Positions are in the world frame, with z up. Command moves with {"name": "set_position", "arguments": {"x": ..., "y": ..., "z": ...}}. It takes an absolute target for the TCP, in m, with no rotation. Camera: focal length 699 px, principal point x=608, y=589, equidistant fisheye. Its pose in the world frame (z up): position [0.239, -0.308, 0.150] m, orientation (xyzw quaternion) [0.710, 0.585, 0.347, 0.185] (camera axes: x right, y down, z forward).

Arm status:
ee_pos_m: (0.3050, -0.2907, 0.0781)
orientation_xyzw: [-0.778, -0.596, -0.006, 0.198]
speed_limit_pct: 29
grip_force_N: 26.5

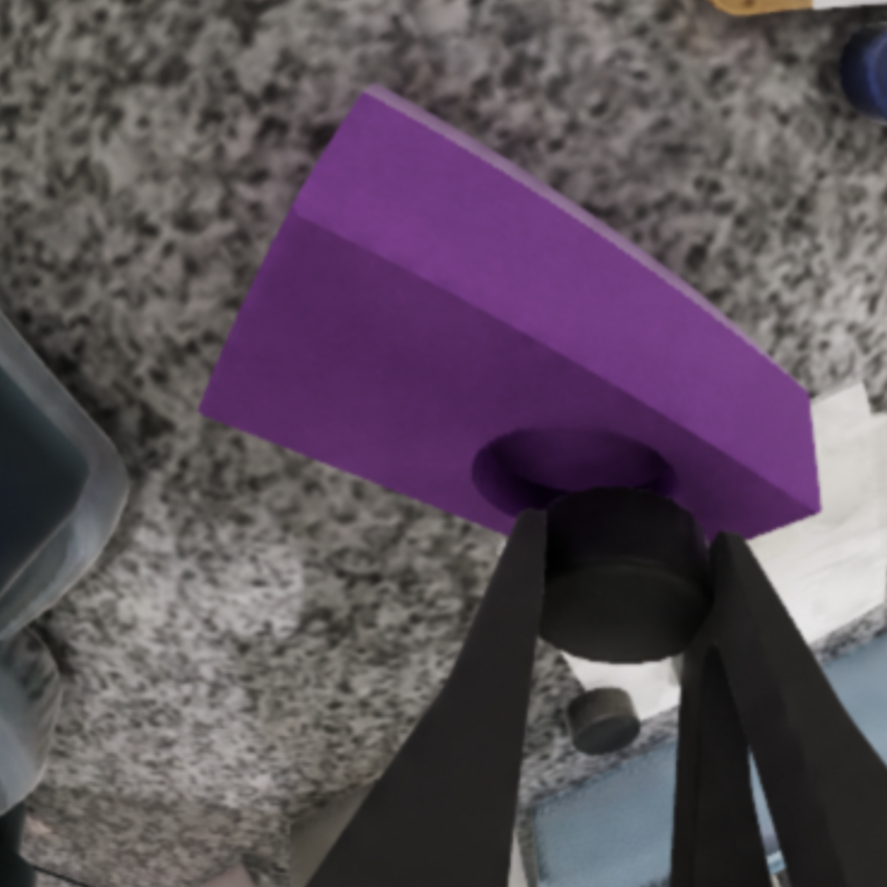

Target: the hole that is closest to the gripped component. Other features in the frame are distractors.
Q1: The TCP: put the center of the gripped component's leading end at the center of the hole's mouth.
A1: {"name": "set_position", "arguments": {"x": 0.2987, "y": -0.2944, "z": 0.0699}}
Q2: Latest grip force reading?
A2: 26.5 N
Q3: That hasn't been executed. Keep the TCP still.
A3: {"name": "set_position", "arguments": {"x": 0.3050, "y": -0.2907, "z": 0.0781}}
